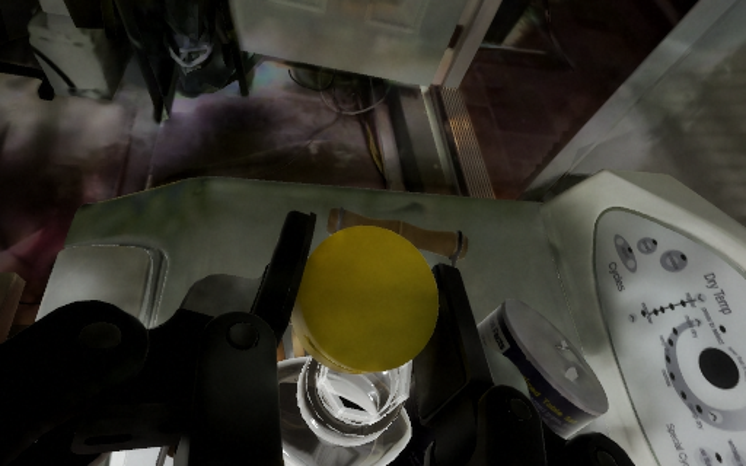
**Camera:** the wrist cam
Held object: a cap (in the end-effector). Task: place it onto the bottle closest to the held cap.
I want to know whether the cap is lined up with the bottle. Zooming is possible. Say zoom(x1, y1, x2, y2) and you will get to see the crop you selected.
zoom(150, 136, 480, 466)
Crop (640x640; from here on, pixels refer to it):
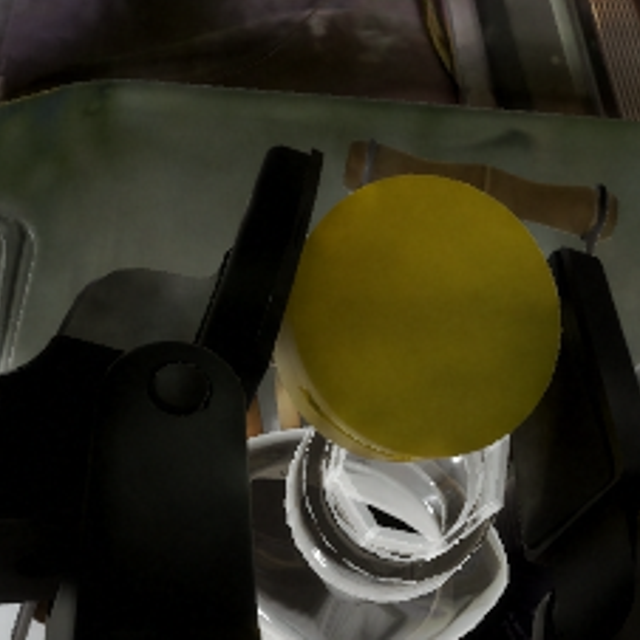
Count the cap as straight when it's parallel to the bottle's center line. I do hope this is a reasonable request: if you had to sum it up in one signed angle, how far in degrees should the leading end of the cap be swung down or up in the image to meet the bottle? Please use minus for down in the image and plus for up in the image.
-11°
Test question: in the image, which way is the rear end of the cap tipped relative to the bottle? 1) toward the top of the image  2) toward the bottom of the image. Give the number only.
2
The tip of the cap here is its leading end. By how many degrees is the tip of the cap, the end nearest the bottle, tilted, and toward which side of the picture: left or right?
6° to the left
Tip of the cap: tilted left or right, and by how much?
Left by 6°
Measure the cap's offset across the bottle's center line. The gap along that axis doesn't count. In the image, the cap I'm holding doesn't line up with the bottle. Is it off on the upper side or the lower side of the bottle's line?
upper
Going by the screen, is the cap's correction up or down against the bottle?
The correction is down on the screen.
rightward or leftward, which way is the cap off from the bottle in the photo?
leftward
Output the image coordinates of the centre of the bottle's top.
(424, 451)
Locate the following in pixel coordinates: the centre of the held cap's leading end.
(397, 329)
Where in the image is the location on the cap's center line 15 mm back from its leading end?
(433, 309)
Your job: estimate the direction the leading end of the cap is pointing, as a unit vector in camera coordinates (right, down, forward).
[-0.33, 0.32, 0.89]
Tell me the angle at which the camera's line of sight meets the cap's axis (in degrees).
19°
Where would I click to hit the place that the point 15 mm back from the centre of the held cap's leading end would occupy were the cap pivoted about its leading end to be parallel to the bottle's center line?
(421, 285)
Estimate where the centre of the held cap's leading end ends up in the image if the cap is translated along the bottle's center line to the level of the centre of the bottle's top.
(367, 383)
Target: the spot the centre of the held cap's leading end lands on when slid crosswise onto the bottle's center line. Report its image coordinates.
(466, 409)
